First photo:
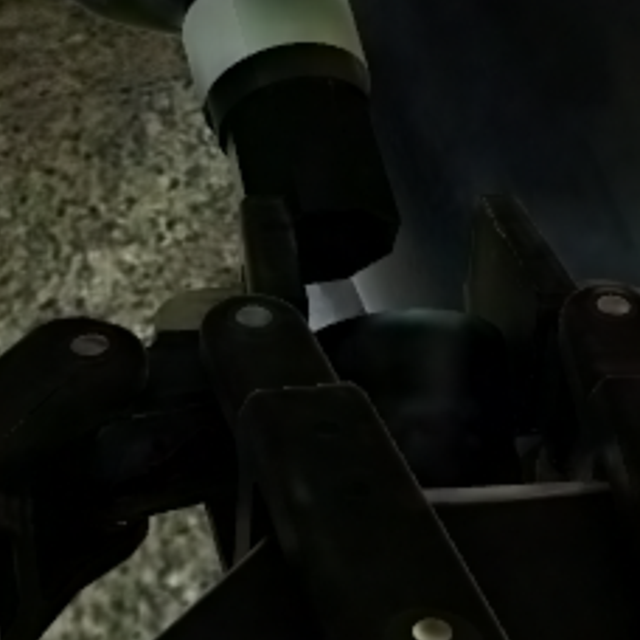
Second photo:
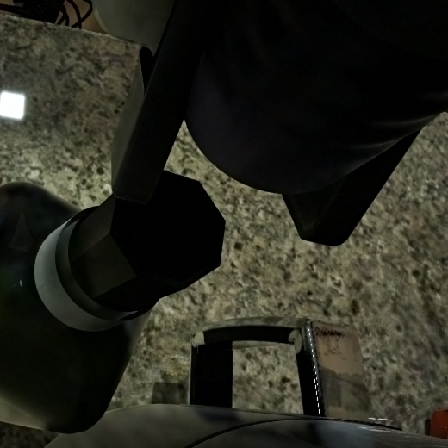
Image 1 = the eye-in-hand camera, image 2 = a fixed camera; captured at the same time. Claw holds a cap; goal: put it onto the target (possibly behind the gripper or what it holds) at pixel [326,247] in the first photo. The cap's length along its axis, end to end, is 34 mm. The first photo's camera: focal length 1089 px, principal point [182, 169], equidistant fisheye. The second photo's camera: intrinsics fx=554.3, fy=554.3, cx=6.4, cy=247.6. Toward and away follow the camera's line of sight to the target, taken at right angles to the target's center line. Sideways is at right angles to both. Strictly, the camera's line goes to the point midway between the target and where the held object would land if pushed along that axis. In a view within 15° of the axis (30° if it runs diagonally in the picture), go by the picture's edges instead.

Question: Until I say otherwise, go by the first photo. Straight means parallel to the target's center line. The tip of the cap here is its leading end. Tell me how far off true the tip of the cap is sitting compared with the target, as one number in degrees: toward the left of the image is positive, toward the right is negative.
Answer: -9°
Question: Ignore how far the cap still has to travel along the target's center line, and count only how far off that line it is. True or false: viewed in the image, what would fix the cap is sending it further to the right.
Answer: False
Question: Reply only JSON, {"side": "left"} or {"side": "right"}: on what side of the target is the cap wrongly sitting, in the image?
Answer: {"side": "right"}
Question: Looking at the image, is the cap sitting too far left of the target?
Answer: No
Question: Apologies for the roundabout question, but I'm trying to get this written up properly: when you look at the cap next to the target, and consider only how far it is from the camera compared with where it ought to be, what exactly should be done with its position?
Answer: Move it farther from the camera
